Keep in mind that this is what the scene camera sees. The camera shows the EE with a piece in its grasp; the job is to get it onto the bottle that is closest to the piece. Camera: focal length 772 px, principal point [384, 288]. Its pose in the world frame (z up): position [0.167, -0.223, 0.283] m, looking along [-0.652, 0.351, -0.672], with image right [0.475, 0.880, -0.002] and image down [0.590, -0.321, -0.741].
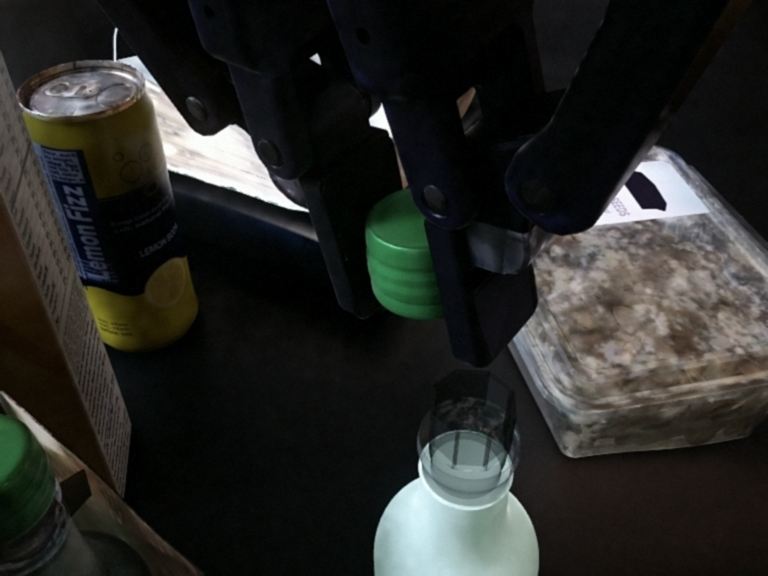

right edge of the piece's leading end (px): [492, 284]
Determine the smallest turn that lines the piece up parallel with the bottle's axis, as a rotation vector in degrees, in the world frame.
[-3, 7, 0]
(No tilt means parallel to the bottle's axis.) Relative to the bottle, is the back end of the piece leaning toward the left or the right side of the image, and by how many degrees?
Toward the left side, 6 degrees
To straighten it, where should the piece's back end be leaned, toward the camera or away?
It should be leaned toward the camera.
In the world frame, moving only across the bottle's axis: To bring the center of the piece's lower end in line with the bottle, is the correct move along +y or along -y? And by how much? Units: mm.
+y, 7 mm
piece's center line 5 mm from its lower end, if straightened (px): [432, 266]
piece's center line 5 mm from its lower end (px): [430, 265]
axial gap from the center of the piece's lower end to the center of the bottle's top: 32 mm
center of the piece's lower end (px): [431, 284]
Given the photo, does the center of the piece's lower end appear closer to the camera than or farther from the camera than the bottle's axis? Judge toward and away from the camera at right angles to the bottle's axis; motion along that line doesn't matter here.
farther
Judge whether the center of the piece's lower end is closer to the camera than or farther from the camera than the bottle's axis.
farther
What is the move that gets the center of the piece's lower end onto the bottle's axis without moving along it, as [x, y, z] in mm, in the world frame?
[10.3, 6.7, 0.0]
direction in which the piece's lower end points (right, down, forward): [0.10, 0.79, 0.61]
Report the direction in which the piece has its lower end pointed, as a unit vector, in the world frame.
[0.12, 0.05, -0.99]
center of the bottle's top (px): [473, 401]
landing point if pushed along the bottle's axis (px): [426, 382]
